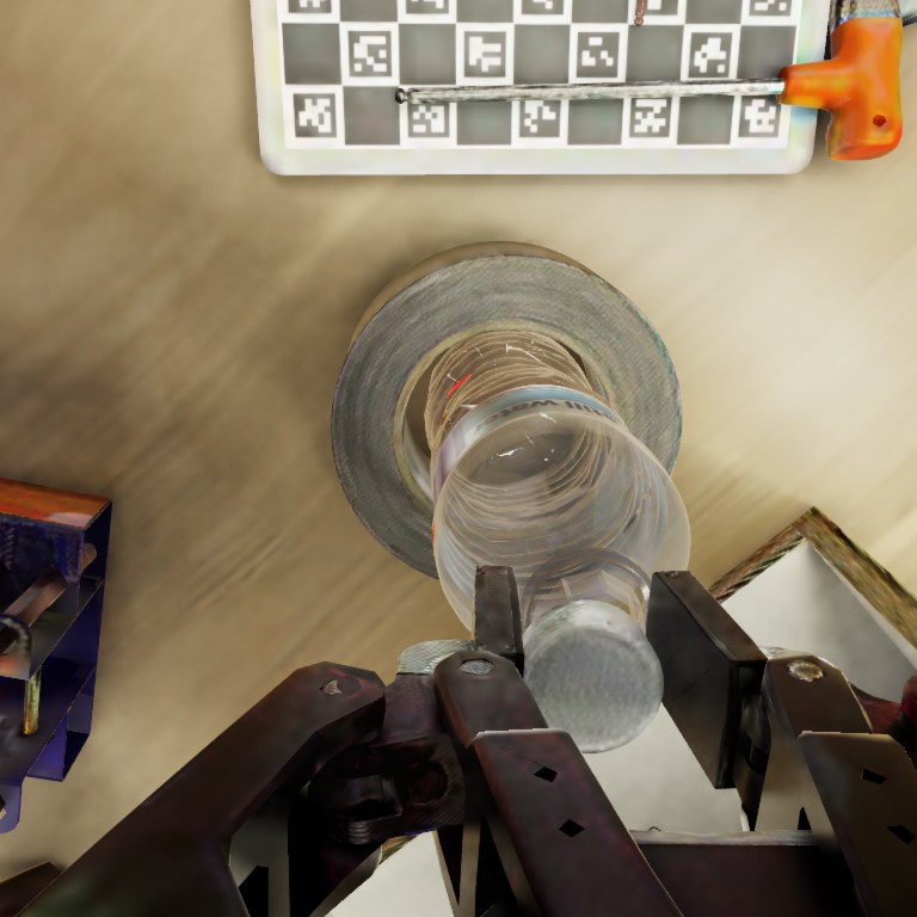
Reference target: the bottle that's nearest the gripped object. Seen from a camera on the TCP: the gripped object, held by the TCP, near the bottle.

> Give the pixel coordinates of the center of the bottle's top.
[595, 634]
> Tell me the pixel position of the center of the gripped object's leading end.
[582, 663]
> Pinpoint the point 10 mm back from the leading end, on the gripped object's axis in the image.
[593, 692]
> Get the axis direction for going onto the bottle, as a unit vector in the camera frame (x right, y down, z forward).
[-0.04, -0.32, 0.95]
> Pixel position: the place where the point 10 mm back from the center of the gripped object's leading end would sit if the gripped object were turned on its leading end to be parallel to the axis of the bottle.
[591, 694]
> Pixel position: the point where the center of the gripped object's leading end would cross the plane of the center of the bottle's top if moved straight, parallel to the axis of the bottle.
[572, 631]
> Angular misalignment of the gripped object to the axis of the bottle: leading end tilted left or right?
Left
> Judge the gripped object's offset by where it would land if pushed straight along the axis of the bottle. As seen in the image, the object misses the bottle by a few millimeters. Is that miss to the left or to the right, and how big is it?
To the left, 4.1 mm
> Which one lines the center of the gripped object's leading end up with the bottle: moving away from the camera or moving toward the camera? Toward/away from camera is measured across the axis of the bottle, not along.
Away
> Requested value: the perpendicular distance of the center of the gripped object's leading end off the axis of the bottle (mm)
4.7
